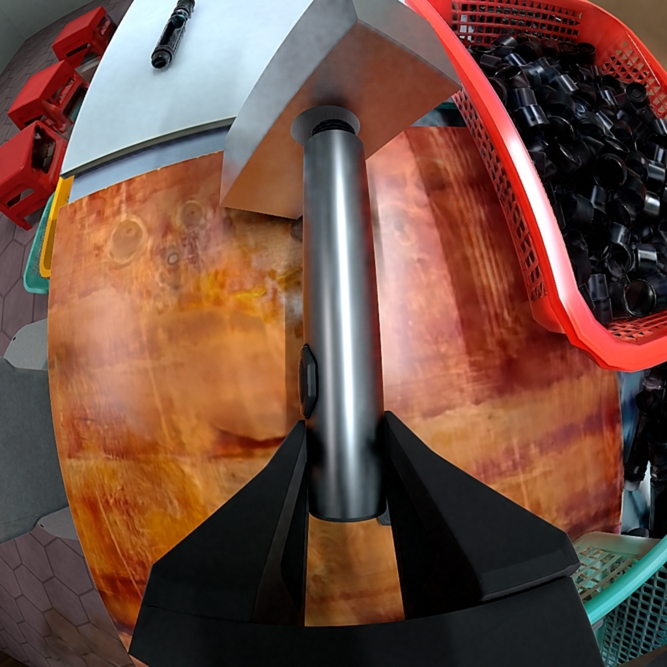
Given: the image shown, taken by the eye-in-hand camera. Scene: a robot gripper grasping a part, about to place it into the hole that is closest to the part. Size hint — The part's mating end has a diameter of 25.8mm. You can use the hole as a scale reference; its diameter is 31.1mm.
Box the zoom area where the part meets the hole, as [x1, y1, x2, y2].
[140, 30, 480, 370]
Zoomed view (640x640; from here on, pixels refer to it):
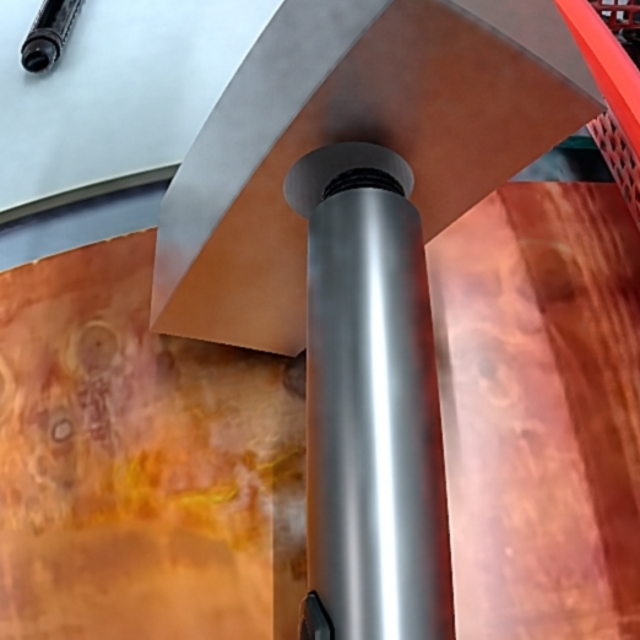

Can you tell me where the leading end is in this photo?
(363, 192)

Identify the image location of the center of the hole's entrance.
(348, 187)

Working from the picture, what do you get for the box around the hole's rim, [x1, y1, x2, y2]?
[283, 141, 413, 226]

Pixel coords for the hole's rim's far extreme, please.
(353, 226)

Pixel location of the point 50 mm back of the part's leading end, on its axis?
(371, 368)

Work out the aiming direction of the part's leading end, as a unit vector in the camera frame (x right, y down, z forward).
[-0.03, -0.98, 0.20]

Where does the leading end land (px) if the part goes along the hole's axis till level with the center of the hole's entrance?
(362, 186)

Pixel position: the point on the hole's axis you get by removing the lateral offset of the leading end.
(349, 193)

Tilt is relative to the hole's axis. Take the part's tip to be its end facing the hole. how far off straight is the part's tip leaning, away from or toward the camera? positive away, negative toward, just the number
+3°

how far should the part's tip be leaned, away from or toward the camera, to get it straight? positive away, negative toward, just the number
-3°

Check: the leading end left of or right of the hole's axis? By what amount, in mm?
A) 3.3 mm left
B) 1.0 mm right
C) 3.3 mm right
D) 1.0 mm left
C

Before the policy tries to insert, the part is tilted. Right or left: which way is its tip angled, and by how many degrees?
Right, 2 degrees

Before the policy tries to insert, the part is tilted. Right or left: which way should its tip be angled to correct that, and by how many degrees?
Left, 2 degrees
